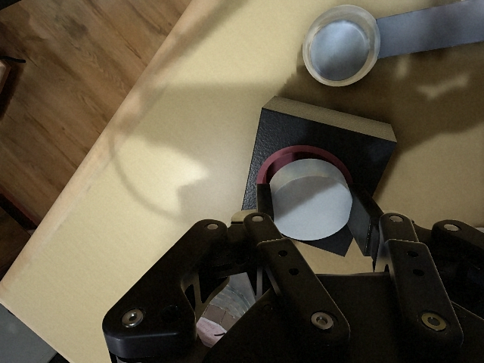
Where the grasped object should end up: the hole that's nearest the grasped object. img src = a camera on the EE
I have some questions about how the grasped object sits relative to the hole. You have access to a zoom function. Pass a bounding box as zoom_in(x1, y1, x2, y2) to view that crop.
zoom_in(230, 70, 420, 260)
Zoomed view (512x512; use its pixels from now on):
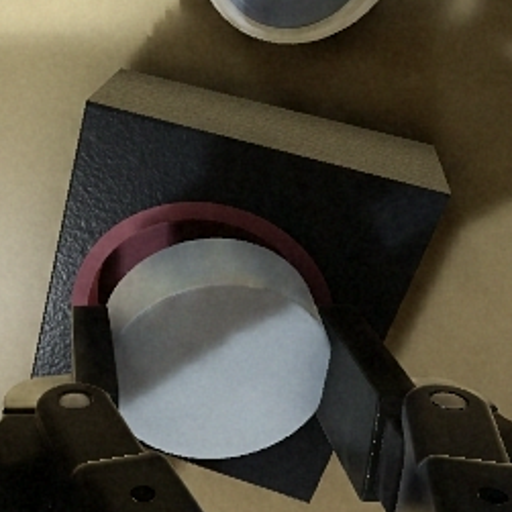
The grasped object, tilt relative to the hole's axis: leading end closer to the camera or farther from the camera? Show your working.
Leading end at [206, 328]
10 mm back along its center line: [212, 357]
If it were straight, that would be at [199, 351]
The difference has a component of 2.9 px farther from the camera
At about 4.26 px/mm, that's 2.9 / 4.26 = 0.7 mm
Its rear end leans asin(0.7 / 10) = 4° that way, so its leading end points closer to the camera
Answer: Closer
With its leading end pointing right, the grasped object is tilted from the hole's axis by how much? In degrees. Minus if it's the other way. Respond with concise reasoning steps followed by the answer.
Leading end at [206, 328]
10 mm back along its center line: [212, 357]
If it were straight, that would be at [199, 351]
The difference has a component of 13.9 px right
At about 5.09 px/mm, that's 13.9 / 5.09 = 2.7 mm
Its rear end leans asin(2.7 / 10) = 16° that way, so its leading end points left
Answer: -16
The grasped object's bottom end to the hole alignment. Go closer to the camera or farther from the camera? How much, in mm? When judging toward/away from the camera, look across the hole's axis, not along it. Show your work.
Leading end at [206, 328], hole at [196, 325]
Gap along the axis ≈ 6.7 mm
Pushed straight in, it lands at [210, 314]
Its miss has a component of 14.5 px closer to the camera
Scale that way ≈ 3.99 px/mm
Offset = 14.5 / 3.99 = 3.6 mm
Answer: Farther, 3.6 mm
